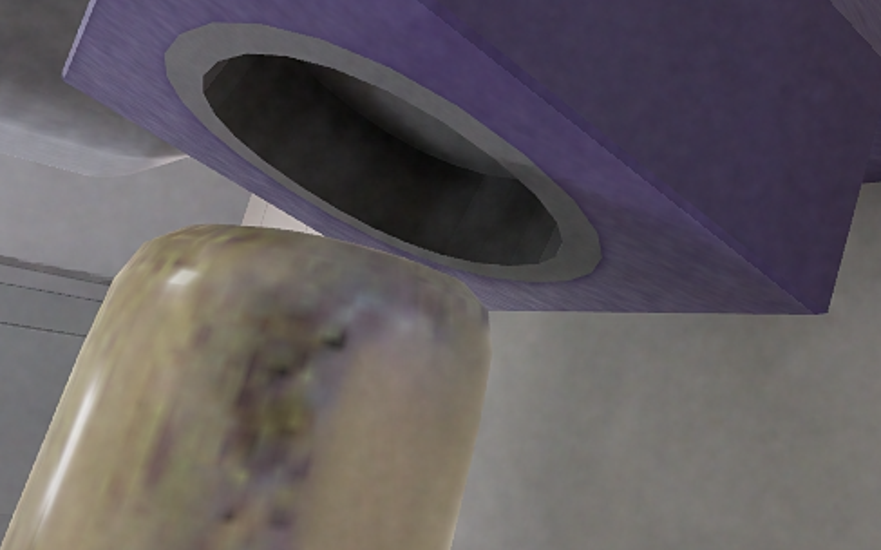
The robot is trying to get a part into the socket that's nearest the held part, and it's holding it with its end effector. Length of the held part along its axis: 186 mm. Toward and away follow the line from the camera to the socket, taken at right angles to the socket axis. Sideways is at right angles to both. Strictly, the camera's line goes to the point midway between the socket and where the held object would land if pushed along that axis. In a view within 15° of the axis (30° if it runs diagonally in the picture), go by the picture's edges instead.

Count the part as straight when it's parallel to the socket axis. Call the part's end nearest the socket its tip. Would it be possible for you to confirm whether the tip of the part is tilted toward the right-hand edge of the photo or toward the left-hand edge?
It is tilted toward the left-hand edge.
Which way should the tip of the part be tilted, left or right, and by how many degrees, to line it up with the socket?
Right, 14.3 degrees
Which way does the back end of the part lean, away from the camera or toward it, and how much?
Away from the camera, 5.0 degrees.
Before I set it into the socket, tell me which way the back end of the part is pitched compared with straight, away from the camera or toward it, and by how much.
Away from the camera by 5.0°
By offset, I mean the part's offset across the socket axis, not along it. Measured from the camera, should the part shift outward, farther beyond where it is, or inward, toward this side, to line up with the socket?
Inward
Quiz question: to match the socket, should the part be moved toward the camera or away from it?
Toward it
